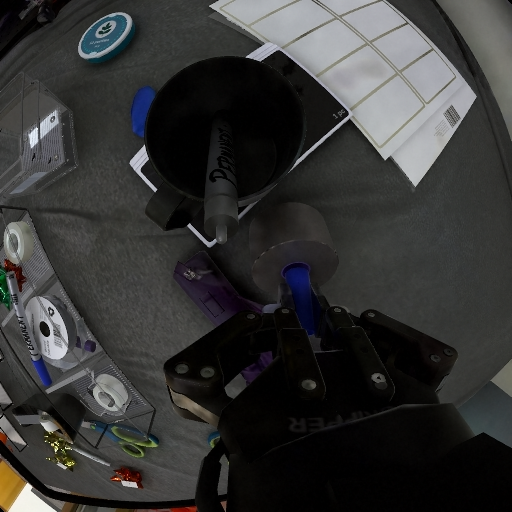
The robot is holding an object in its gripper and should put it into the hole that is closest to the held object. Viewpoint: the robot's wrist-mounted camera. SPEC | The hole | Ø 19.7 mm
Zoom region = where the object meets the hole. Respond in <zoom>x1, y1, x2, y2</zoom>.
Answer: <zoom>240, 240, 340, 340</zoom>
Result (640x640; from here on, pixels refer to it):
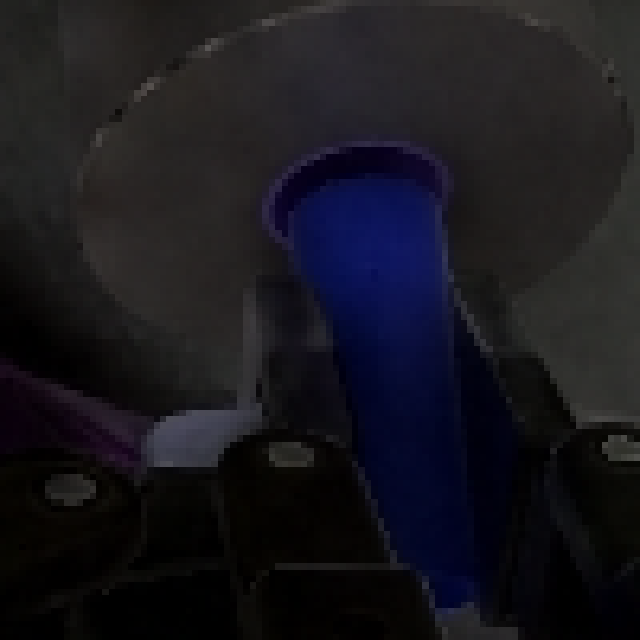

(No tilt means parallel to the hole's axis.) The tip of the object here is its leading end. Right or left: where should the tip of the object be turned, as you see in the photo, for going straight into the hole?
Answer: left

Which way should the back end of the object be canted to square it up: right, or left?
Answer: It should be canted right.

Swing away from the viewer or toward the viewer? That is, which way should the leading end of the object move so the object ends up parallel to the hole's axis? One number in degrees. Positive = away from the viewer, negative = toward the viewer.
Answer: 4

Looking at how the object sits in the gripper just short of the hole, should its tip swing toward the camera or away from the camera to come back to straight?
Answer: Its tip should swing 4° away from the camera.

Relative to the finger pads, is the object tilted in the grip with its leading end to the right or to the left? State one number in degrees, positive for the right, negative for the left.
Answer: -2
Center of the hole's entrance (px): (357, 202)
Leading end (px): (364, 216)
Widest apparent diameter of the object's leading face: 152 px
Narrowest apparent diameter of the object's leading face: 81 px
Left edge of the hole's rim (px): (272, 220)
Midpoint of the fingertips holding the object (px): (368, 355)
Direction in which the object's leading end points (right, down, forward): [-0.01, -0.80, 0.60]
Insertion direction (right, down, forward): [-0.06, -0.75, 0.66]
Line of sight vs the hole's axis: 53 deg
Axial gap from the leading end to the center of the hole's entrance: 2 mm
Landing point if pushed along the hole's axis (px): (361, 201)
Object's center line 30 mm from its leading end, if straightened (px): (410, 450)
